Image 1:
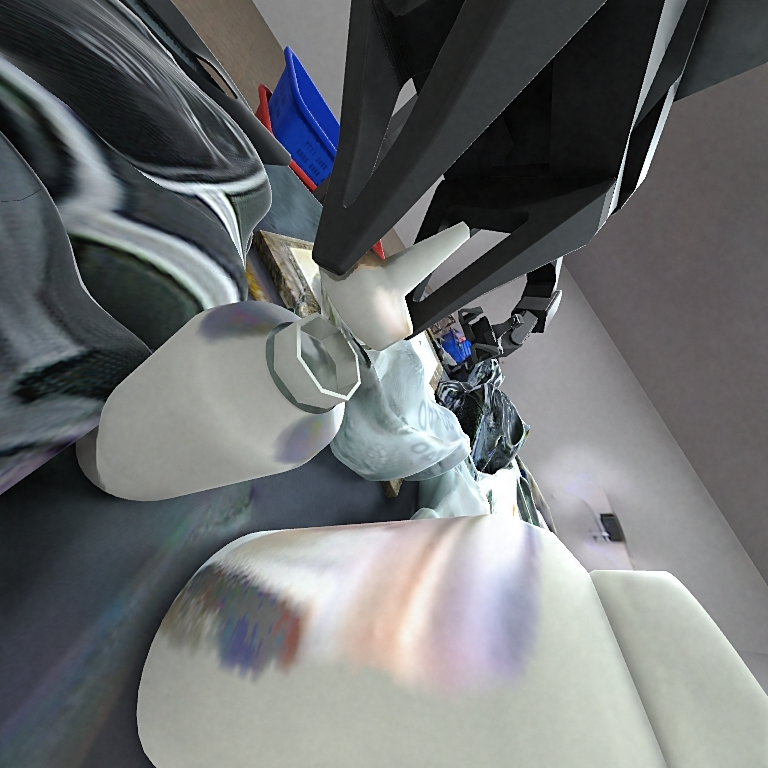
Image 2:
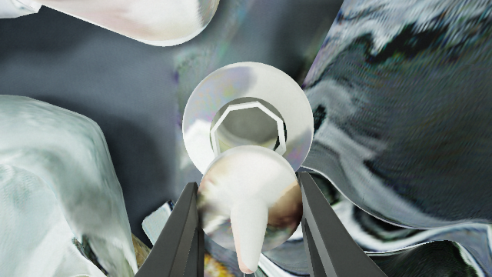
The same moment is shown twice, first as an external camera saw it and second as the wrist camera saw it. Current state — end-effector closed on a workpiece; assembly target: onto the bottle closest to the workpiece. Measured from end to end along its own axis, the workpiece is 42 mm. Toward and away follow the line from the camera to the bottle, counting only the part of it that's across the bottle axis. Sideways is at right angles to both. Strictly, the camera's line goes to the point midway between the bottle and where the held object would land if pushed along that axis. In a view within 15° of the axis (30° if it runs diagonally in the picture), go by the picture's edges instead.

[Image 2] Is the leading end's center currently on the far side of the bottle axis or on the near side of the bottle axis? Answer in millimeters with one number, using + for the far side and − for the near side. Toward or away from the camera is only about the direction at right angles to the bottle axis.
+17.1
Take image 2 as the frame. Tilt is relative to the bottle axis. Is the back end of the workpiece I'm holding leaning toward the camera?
No.
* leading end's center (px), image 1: (355, 305)
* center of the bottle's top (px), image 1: (332, 355)
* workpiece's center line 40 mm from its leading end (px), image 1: (463, 231)
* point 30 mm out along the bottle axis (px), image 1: (411, 315)
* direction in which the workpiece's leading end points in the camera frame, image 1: [-0.83, 0.41, 0.37]
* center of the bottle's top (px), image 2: (248, 141)
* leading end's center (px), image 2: (249, 190)
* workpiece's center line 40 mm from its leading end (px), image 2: (248, 264)
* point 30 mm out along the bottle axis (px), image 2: (249, 160)
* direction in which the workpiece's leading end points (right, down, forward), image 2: [0.02, -0.31, 0.95]
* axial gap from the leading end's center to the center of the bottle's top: 10.2 mm
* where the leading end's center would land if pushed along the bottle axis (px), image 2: (249, 181)
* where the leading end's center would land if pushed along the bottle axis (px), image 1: (333, 318)
